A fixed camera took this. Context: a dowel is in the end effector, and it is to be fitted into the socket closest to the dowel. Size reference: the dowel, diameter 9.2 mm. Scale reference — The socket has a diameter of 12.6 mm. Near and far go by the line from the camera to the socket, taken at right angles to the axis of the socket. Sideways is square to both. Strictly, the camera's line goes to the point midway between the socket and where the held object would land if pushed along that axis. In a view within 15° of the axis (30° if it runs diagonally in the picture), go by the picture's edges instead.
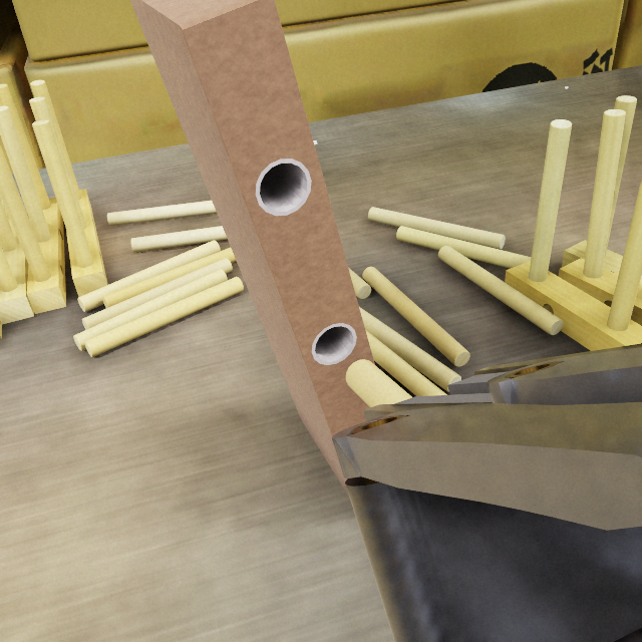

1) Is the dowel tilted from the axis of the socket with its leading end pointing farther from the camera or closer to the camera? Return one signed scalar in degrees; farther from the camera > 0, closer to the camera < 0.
+13
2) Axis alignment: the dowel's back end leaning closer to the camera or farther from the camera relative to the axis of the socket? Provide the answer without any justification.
closer
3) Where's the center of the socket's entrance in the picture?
(334, 344)
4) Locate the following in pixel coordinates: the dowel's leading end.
(360, 374)
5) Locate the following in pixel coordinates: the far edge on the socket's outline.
(344, 356)
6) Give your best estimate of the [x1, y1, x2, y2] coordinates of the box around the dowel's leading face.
[345, 358, 375, 389]
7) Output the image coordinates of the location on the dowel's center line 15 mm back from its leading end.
(383, 395)
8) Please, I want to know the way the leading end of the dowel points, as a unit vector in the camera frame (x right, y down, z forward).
[-0.35, -0.30, 0.89]
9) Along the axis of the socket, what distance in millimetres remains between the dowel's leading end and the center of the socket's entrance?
16 mm
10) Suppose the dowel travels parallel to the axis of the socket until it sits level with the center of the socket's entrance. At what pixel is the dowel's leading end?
(335, 343)
